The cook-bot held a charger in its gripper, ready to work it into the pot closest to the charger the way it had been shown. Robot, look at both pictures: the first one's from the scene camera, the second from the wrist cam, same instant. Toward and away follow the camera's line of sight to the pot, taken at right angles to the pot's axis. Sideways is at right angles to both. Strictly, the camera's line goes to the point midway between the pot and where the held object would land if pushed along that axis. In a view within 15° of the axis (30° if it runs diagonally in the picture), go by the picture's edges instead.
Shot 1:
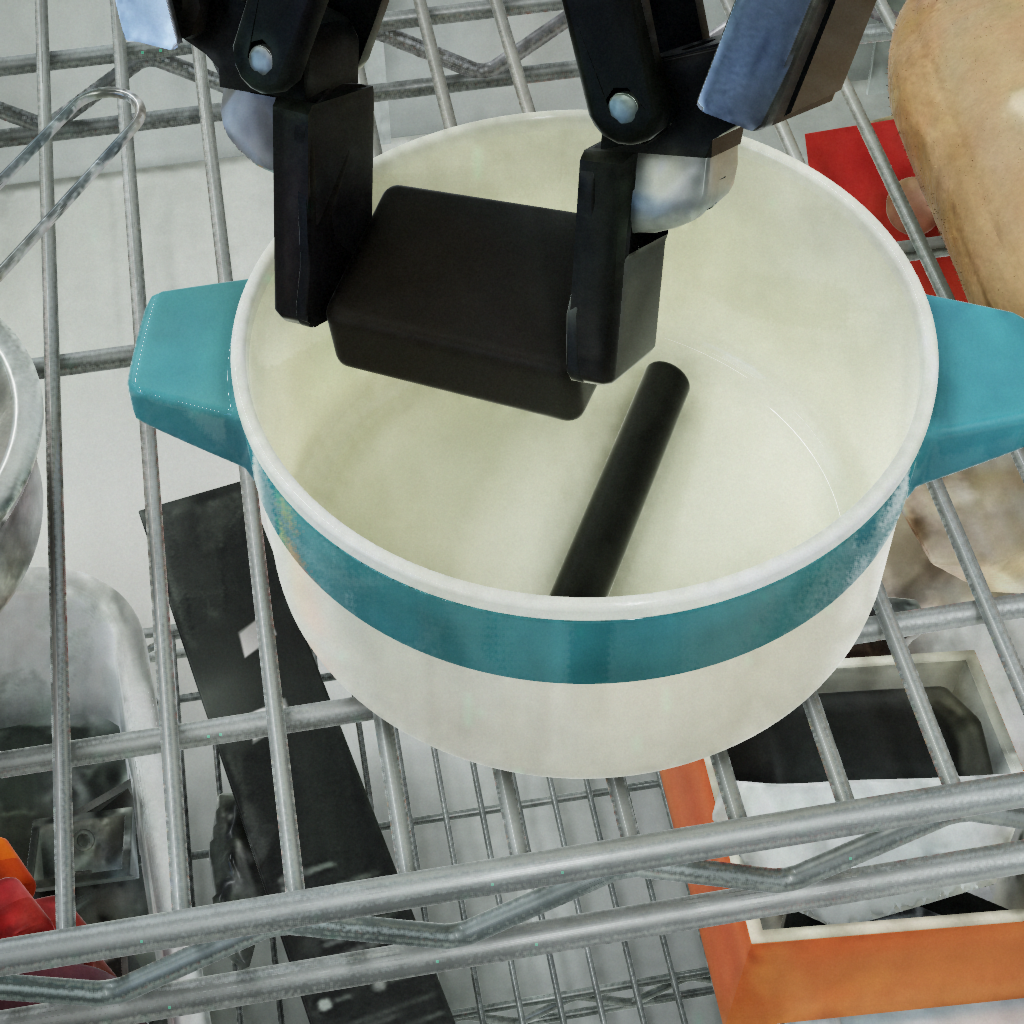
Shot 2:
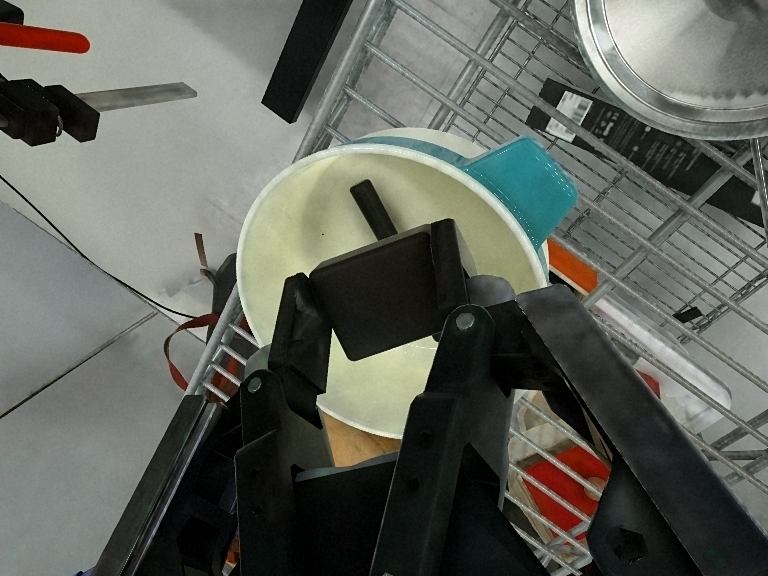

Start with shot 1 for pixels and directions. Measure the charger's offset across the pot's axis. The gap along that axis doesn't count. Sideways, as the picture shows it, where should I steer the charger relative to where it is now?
Further right
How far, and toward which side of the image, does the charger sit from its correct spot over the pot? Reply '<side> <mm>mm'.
left 17.1mm
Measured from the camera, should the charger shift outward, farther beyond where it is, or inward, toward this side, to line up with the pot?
Outward
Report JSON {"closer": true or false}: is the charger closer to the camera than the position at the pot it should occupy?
{"closer": true}
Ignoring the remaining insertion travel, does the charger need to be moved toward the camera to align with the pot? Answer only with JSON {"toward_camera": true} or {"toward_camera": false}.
{"toward_camera": false}
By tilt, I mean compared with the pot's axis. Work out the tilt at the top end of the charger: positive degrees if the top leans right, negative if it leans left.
-5°
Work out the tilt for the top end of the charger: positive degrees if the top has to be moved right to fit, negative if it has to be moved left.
+5°
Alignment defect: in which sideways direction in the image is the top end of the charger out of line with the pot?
Left
